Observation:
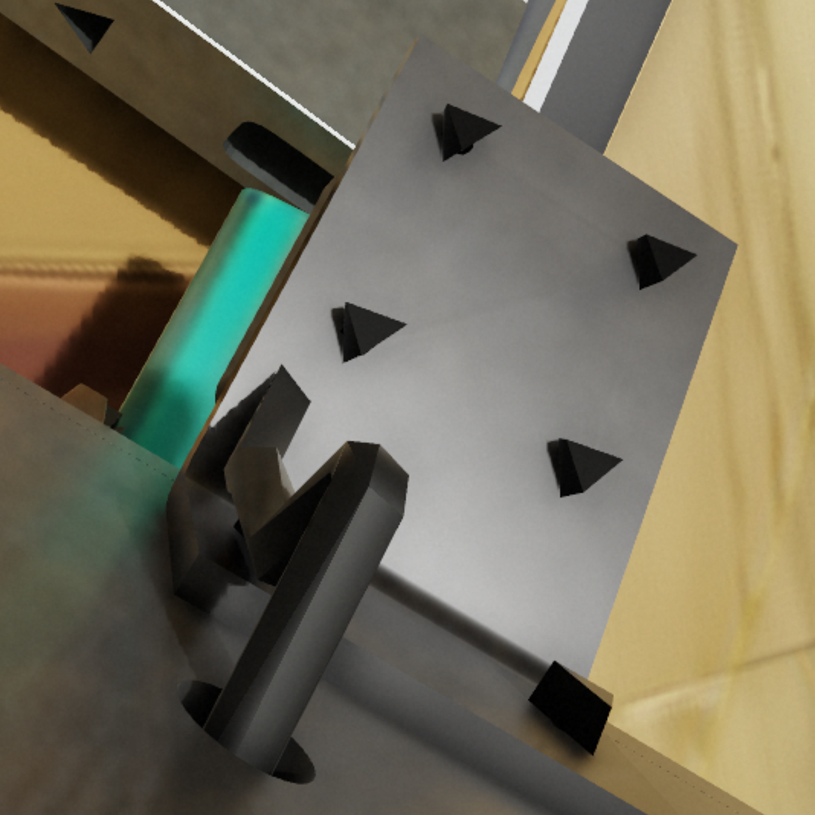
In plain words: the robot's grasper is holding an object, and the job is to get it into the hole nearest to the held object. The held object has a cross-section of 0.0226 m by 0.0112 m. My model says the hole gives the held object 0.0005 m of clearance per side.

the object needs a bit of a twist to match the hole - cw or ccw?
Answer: cw
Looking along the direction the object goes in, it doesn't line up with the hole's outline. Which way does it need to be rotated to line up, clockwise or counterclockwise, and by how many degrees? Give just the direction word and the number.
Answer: clockwise 14
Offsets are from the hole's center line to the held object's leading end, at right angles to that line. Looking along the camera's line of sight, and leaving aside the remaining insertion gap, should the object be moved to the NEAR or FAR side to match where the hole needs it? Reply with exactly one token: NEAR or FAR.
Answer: FAR
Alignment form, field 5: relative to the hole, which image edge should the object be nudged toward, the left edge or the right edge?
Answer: Left edge
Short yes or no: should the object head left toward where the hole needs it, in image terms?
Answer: Yes
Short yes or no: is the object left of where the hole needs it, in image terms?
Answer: No
